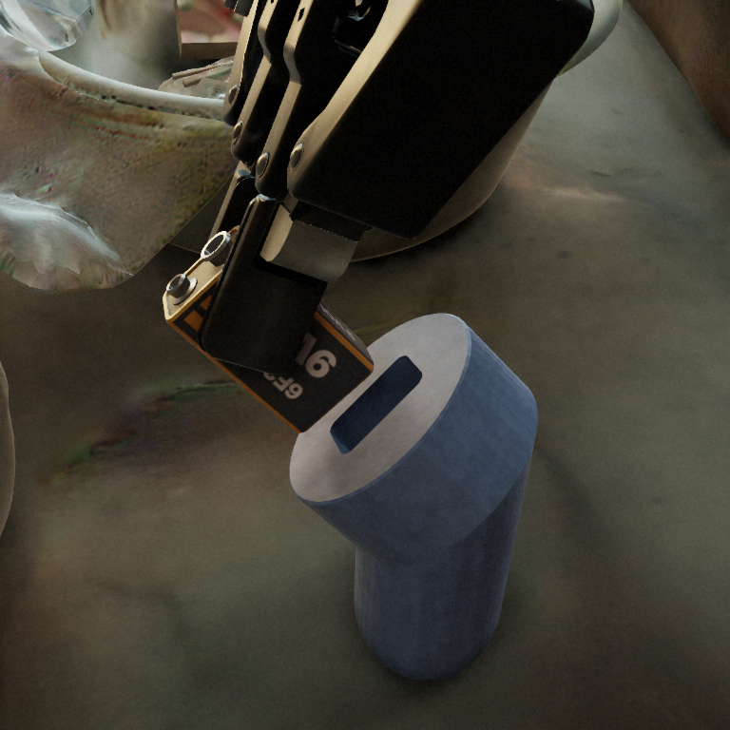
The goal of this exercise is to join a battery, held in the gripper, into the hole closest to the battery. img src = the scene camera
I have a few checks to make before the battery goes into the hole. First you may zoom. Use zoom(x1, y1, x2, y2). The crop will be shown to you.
zoom(120, 190, 480, 550)
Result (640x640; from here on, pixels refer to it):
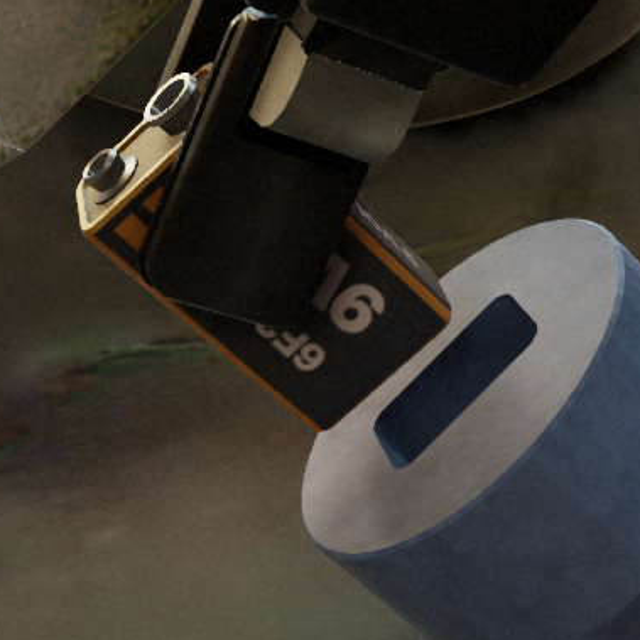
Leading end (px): [375, 351]
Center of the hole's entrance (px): [453, 379]
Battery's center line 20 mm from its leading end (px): [279, 264]
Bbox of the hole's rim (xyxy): [369, 288, 543, 476]
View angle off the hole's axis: 64°
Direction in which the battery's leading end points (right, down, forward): [0.63, 0.60, 0.50]
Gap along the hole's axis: 9.4 mm
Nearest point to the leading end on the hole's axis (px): [407, 337]
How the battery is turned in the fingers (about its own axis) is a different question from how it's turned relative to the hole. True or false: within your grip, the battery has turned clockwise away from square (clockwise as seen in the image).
True
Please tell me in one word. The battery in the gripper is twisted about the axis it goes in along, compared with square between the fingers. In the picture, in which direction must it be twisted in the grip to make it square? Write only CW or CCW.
CCW
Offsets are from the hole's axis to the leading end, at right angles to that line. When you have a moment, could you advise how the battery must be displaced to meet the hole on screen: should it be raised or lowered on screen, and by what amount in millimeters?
Raised, 4.4 mm
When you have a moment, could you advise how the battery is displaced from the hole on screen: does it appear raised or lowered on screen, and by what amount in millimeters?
Lowered, 4.4 mm
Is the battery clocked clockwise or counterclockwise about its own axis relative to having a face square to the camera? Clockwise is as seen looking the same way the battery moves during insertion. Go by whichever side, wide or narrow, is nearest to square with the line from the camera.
Clockwise
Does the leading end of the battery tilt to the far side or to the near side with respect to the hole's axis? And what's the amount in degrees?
Far side, 6°
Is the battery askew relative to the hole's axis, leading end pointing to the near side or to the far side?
Far side
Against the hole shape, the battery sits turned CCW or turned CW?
CW
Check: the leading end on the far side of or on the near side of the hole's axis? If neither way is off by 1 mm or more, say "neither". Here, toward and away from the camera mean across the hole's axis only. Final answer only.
Far side
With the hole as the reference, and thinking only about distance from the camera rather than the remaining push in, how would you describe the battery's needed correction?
Closer to the camera
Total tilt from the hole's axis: 6°
